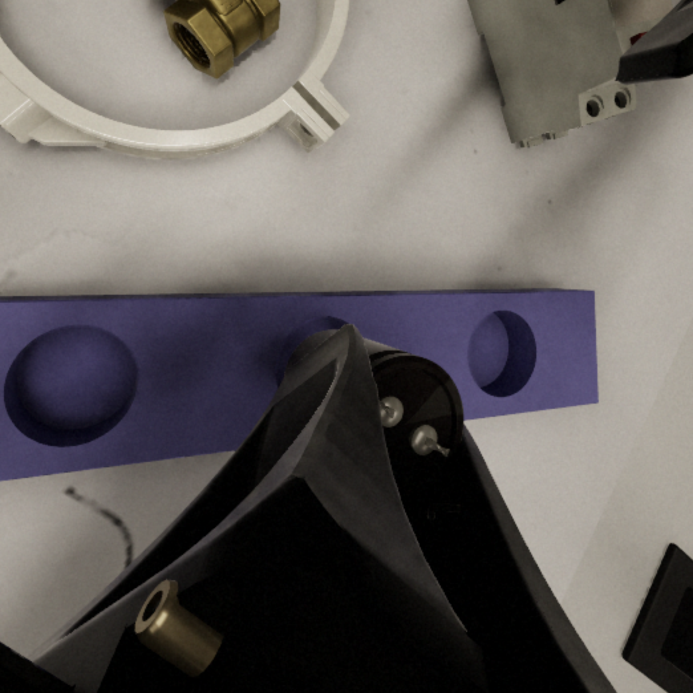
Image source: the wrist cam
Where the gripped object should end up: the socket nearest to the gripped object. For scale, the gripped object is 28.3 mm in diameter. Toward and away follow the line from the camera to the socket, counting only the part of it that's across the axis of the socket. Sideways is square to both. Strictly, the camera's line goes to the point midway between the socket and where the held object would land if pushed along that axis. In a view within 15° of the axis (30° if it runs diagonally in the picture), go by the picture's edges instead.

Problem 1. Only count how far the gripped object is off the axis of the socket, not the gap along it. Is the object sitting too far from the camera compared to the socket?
No
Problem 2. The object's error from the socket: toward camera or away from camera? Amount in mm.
Toward camera, 3 mm.
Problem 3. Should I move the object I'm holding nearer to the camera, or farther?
I should move it farther.
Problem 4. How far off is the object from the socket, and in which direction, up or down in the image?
2 mm down
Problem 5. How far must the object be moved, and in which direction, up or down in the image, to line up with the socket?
2 mm up
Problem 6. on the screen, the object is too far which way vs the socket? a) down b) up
a
